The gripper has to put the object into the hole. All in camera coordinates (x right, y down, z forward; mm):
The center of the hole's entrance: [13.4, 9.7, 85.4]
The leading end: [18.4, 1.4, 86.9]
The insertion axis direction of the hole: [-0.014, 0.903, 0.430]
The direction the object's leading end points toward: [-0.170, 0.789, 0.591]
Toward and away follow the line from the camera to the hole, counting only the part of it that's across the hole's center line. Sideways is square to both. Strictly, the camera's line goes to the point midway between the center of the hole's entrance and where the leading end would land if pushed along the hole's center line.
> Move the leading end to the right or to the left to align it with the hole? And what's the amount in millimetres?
Left, 3.7 mm

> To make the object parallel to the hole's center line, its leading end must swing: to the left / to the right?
Right

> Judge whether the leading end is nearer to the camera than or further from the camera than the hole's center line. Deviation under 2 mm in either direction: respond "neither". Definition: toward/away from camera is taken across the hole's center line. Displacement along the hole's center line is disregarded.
Further

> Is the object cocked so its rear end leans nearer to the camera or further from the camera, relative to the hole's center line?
Nearer
